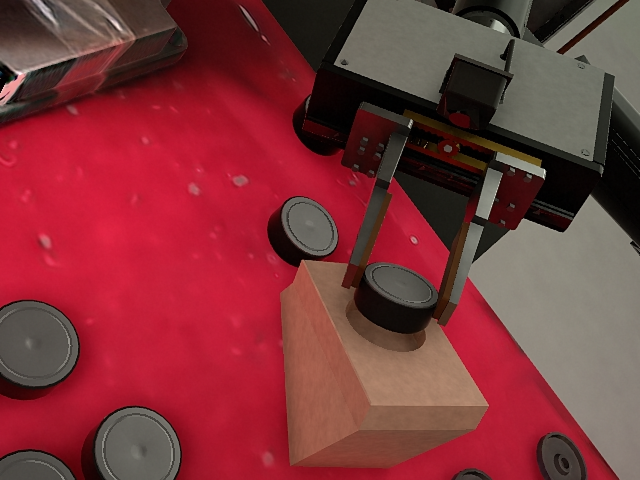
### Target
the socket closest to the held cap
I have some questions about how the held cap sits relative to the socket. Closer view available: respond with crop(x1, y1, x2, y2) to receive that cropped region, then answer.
crop(320, 260, 460, 400)
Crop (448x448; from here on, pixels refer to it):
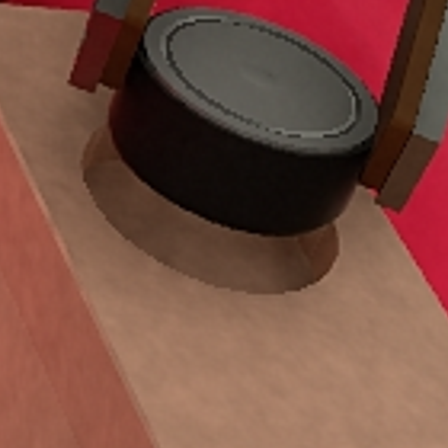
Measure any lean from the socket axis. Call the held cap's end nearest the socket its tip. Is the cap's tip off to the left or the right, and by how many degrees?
The right, 1.8°
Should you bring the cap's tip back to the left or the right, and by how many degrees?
The left, 1.8°
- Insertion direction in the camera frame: [-0.32, 0.81, 0.50]
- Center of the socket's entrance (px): [210, 200]
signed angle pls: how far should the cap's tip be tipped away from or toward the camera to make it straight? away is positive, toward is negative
+3.8°
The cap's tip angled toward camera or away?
toward
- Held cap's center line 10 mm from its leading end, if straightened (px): [252, 103]
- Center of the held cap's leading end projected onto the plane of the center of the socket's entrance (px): [207, 197]
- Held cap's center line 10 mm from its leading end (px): [251, 100]
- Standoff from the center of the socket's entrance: 6.4 mm
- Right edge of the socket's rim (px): [336, 260]
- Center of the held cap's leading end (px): [224, 161]
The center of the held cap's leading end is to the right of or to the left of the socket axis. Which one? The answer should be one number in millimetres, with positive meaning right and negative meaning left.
-0.5
